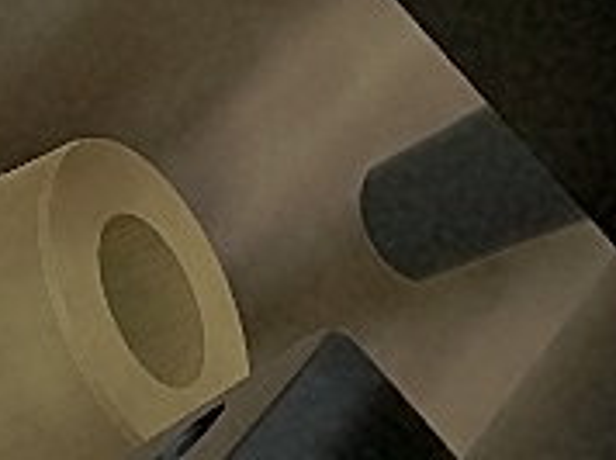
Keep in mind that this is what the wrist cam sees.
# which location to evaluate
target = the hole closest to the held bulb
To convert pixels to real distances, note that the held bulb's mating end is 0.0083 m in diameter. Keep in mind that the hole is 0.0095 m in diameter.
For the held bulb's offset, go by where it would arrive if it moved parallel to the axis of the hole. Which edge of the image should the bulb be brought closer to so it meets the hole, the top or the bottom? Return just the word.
top

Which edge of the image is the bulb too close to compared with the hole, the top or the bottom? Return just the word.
bottom

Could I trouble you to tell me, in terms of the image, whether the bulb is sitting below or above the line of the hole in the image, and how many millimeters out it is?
Below, 2 mm

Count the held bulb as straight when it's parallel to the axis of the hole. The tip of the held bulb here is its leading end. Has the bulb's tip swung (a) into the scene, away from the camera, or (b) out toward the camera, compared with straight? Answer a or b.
a

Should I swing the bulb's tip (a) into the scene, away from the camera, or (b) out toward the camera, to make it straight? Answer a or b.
b

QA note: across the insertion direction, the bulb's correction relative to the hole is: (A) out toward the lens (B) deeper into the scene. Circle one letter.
A
